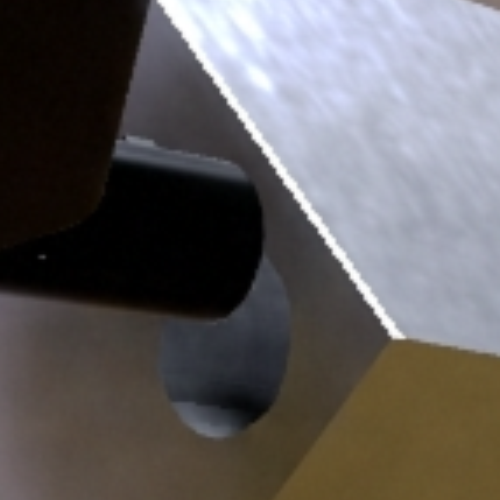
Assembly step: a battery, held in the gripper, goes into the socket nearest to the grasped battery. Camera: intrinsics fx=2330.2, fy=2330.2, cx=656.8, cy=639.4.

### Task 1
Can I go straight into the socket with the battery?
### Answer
Not yet. Tilt the battery's tail end 2° toward the top of the picture and 6° to the near side, pivoting on its leading end. Shift the battery 6.1 mm toward the bottom of the picture and 4.9 mm to the far side. Then guide it straight in.
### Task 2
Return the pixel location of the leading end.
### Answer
(237, 246)
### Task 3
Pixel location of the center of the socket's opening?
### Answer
(223, 339)
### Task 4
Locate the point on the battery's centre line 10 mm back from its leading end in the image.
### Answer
(100, 224)
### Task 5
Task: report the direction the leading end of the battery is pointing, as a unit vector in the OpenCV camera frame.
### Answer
[0.71, 0.01, 0.71]
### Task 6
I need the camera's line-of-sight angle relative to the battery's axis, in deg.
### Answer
56°
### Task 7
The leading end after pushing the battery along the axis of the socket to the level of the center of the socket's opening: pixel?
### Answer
(288, 256)
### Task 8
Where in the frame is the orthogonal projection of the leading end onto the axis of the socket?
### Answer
(172, 330)
